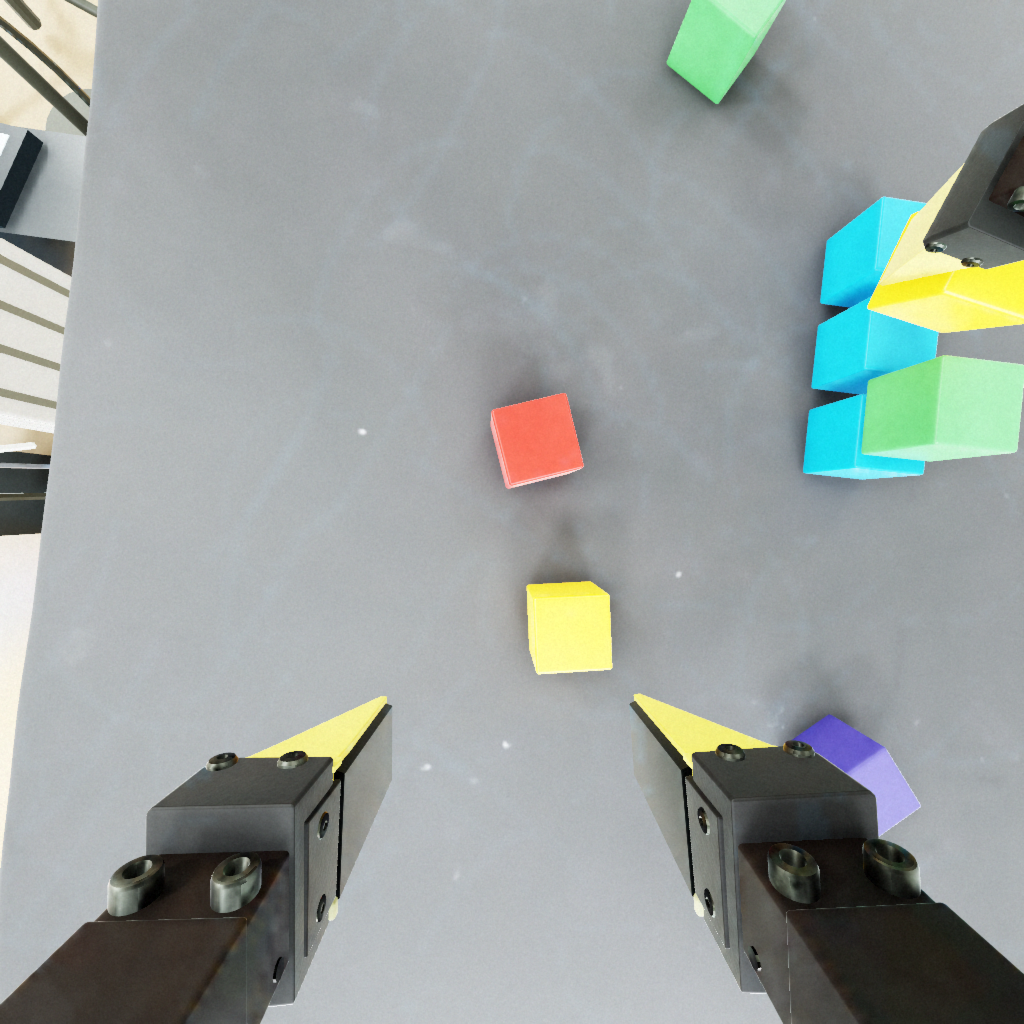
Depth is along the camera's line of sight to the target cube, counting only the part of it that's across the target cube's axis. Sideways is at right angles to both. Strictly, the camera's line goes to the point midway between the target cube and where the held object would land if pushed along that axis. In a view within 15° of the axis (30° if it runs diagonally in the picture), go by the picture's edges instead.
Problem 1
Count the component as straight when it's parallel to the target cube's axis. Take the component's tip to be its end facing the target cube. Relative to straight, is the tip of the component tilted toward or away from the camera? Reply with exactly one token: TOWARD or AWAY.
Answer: AWAY

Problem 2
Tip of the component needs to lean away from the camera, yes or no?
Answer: No

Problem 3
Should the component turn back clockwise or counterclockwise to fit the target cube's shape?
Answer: counterclockwise

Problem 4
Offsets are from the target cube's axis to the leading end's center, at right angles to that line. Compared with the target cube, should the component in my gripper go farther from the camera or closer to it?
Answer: It should go farther from the camera.

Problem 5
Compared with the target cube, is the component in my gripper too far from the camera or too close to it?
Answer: It's too close to the camera.

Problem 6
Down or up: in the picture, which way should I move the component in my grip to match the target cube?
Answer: down

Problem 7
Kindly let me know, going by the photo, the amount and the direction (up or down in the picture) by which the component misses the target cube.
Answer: Up, 16.7 mm

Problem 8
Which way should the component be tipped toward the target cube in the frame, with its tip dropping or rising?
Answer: dropping

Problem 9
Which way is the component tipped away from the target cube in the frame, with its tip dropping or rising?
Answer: rising

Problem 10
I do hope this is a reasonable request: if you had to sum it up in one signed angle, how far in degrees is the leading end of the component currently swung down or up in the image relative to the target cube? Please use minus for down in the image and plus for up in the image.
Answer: +13°
